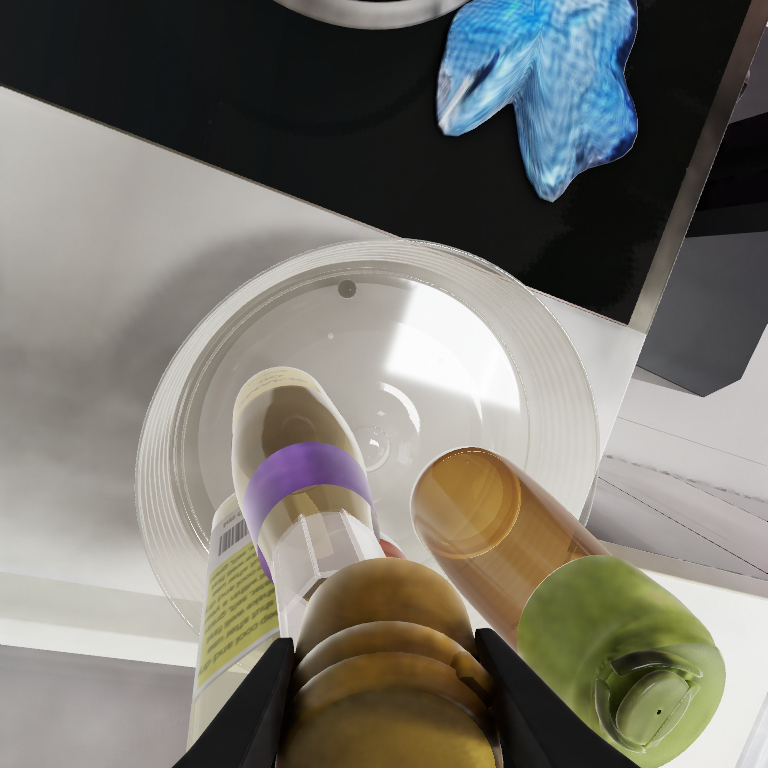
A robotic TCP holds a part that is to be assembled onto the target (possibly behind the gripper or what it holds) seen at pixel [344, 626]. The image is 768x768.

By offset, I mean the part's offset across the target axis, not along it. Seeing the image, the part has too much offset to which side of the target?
The right
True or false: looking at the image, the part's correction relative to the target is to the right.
False
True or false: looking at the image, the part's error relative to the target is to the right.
True
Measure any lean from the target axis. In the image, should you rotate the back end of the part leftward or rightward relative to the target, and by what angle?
Rightward, 13°
